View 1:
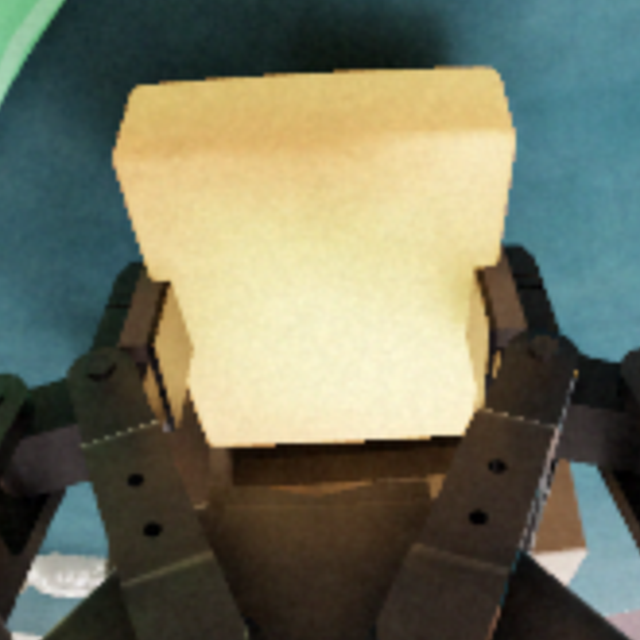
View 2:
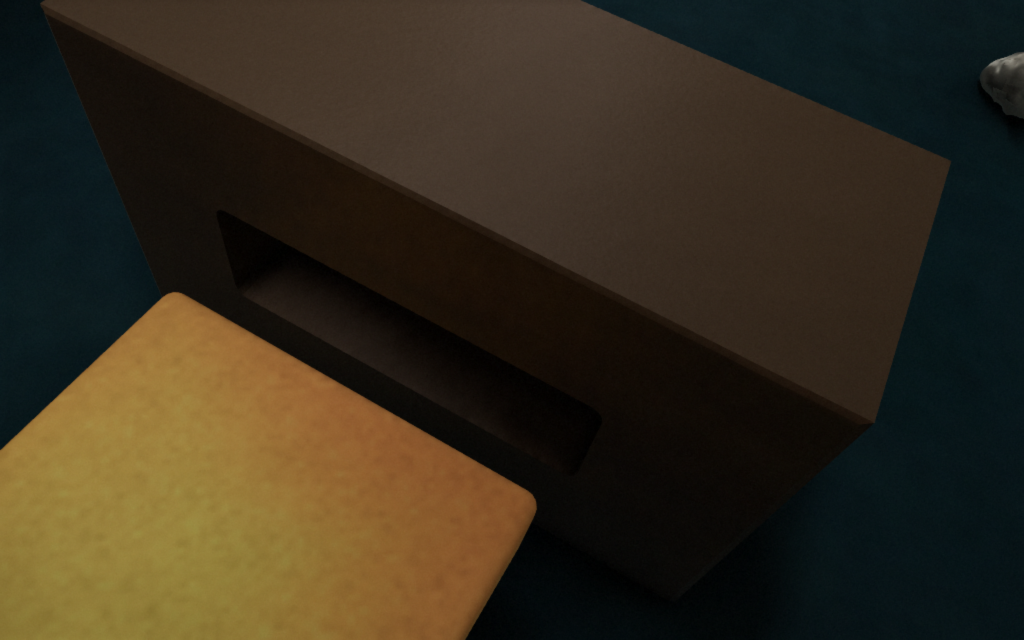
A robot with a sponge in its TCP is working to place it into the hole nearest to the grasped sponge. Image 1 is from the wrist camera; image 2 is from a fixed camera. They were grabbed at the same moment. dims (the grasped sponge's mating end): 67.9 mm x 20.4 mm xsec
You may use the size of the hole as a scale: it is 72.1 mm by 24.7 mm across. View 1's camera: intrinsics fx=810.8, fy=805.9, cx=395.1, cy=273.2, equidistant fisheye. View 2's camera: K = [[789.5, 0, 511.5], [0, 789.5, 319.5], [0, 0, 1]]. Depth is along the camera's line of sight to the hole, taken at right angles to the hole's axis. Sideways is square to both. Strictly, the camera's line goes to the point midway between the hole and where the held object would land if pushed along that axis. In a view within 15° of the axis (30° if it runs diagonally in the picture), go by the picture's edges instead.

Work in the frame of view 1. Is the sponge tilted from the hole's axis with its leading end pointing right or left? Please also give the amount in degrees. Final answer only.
0 degrees
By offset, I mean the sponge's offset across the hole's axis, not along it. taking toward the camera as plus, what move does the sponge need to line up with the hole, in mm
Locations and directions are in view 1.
+2 mm
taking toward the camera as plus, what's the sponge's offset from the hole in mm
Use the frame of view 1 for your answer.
-2 mm
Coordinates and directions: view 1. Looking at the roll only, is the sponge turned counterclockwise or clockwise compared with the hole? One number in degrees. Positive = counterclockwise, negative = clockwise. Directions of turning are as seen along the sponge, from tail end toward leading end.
-1
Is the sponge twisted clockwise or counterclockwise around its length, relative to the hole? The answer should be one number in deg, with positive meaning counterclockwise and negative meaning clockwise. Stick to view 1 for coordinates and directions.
-1
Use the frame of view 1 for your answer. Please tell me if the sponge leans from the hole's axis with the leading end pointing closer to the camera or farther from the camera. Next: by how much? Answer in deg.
0 degrees
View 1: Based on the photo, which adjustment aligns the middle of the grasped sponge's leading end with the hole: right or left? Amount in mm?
0 mm
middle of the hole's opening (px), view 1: [341, 442]
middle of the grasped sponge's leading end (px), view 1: [338, 409]
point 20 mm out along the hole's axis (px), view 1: [336, 405]
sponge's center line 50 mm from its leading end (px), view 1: [322, 290]
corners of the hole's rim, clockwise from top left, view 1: [212, 410], [466, 394], [478, 471], [209, 489]
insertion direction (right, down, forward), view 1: [0.00, 0.64, 0.77]
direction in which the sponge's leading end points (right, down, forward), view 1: [0.01, 0.64, 0.77]
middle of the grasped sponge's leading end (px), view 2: [351, 413]
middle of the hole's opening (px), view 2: [398, 346]
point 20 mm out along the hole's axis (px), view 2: [328, 438]
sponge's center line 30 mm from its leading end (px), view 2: [228, 575]
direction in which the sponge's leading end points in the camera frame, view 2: [0.47, -0.70, 0.54]
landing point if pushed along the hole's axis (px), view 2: [397, 353]
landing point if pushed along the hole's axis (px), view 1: [341, 434]
